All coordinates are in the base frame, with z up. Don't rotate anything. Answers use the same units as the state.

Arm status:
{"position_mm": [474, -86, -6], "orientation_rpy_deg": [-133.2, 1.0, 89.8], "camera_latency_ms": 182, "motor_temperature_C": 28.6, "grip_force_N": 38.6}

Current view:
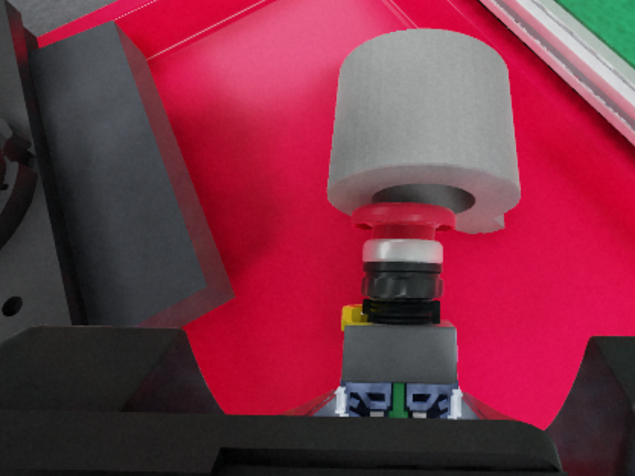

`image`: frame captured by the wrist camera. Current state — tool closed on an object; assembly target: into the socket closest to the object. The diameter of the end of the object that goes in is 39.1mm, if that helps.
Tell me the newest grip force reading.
38.6 N
